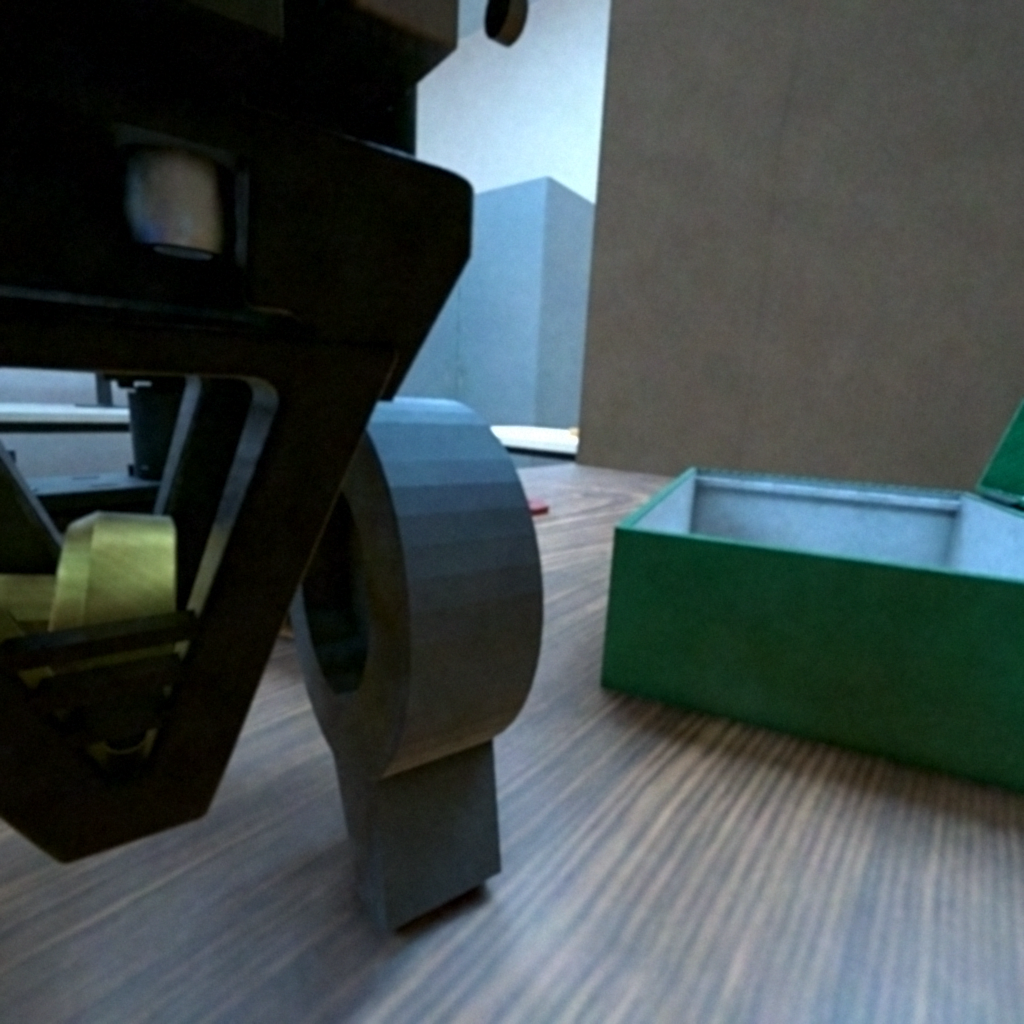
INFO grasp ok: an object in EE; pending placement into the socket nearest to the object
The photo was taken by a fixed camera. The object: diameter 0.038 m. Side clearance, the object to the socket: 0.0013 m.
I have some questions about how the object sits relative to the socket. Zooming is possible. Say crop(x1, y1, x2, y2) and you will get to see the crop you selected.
crop(0, 290, 610, 900)
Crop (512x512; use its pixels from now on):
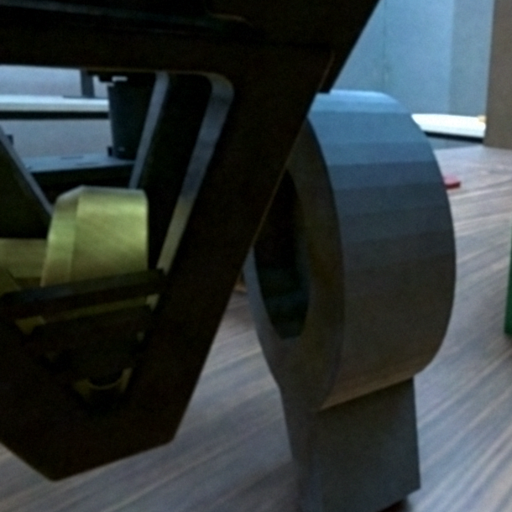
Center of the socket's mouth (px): [275, 247]
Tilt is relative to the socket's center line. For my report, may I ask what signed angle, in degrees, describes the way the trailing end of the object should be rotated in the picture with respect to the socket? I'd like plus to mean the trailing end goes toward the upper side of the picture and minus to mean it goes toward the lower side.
-8°
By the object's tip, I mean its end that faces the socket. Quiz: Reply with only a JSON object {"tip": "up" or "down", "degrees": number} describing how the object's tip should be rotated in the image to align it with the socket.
{"tip": "up", "degrees": 8}
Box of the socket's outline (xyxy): [251, 154, 309, 344]
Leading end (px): [133, 299]
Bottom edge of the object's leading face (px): [124, 417]
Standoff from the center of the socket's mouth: 26.8 mm
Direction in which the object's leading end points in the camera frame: [0.81, 0.08, 0.58]
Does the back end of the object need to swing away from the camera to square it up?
Yes
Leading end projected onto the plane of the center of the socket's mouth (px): [284, 273]
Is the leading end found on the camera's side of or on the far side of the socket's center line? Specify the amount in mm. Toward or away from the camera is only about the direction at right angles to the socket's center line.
Camera's side, 3.9 mm
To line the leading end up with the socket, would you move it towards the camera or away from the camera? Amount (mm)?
Away, 3.9 mm
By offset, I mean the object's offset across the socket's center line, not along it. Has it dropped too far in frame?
Yes
